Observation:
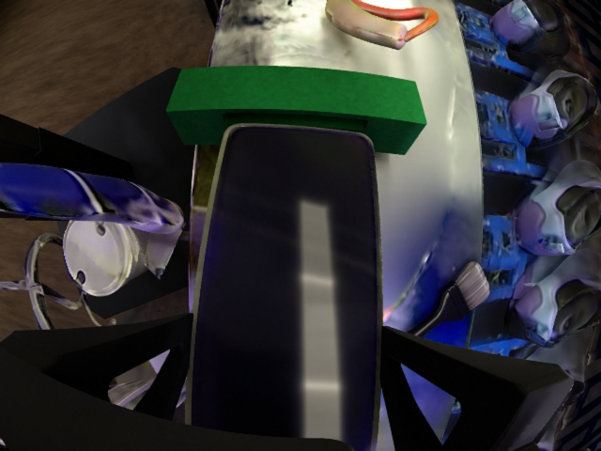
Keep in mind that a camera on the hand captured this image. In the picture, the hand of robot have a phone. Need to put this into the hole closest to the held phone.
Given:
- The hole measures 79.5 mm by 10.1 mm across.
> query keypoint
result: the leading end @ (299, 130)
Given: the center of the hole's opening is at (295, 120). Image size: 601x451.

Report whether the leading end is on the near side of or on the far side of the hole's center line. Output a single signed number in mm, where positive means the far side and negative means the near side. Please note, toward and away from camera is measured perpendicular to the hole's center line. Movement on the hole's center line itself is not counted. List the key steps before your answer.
Leading end at (299, 130), hole at (295, 120)
Gap along the axis ≈ 5.5 mm
Pushed straight in, it lands at (299, 122)
Its miss has a component of 2.4 px to the far side
Scale that way ≈ 1.12 px/mm
Offset = 2.4 / 1.12 = 2.1 mm
=> 2.1
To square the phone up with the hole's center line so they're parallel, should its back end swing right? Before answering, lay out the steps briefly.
Leading end at (299, 130)
50 mm back along its center line: (293, 215)
If it were straight, that would be at (296, 218)
The difference has a component of 3.0 px left
At about 2.18 px/mm, that's 3.0 / 2.18 = 1.4 mm
Its back end leans asin(1.4 / 50) = 2° that way, so its leading end points right
=> yes
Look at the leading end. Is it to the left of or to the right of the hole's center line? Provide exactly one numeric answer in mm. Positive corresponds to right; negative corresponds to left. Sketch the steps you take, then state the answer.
Leading end at (299, 130), hole at (295, 120)
Gap along the axis ≈ 5.5 mm
Pushed straight in, it lands at (299, 122)
Its miss has a component of 4.9 px right
Scale that way ≈ 1.84 px/mm
Offset = 4.9 / 1.84 = 2.7 mm
=> 2.7
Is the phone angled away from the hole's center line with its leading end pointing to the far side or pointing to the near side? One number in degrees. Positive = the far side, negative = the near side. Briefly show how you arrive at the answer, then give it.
Leading end at (299, 130)
50 mm back along its center line: (293, 215)
If it were straight, that would be at (296, 218)
The difference has a component of 2.3 px to the near side
At about 0.71 px/mm, that's 2.3 / 0.71 = 3.2 mm
Its back end leans asin(3.2 / 50) = 4° that way, so its leading end points to the far side
=> 4
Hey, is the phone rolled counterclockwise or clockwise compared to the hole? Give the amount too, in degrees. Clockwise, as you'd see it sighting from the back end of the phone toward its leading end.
clockwise, 1 deg
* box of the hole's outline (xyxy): [221, 113, 369, 130]
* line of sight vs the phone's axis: 50 deg
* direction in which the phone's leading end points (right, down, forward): [0.05, -0.93, 0.36]
